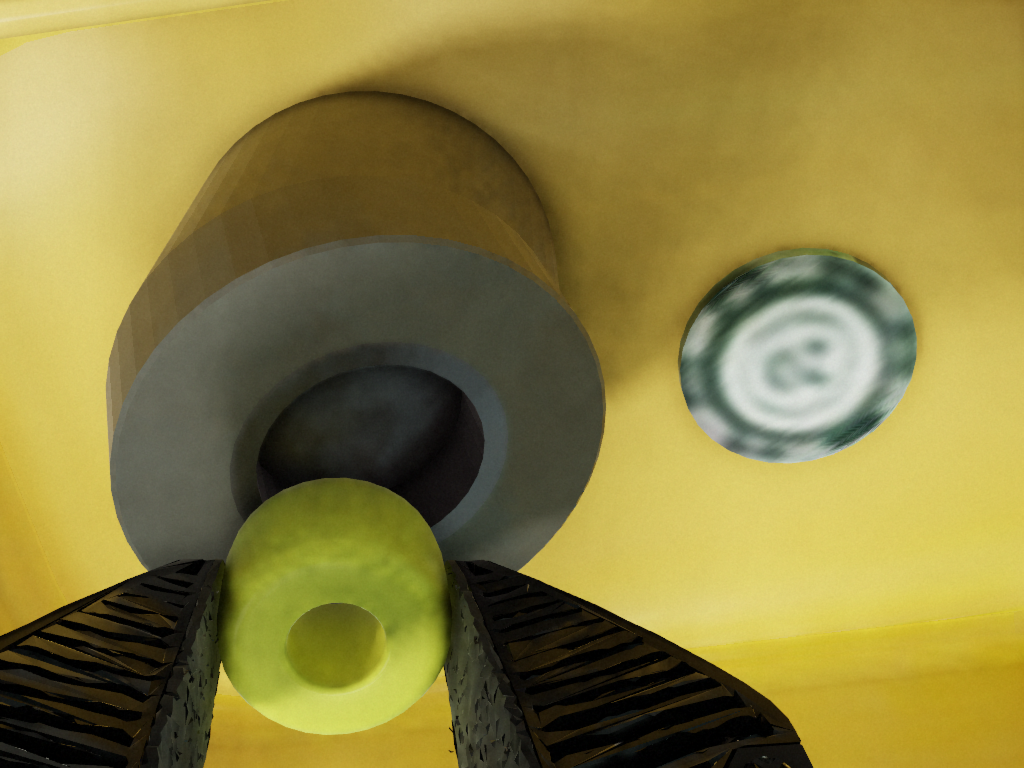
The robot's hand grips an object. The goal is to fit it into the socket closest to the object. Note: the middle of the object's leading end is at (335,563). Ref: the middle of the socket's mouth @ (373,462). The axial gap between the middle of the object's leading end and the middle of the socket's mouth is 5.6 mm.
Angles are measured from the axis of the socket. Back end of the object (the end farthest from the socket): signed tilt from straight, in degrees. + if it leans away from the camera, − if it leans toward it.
-14°

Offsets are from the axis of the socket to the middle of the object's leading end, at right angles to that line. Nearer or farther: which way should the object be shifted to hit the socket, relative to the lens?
Nearer
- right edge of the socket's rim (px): (483,428)
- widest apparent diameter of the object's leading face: 205 px
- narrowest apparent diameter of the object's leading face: 176 px
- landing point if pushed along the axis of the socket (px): (327,536)
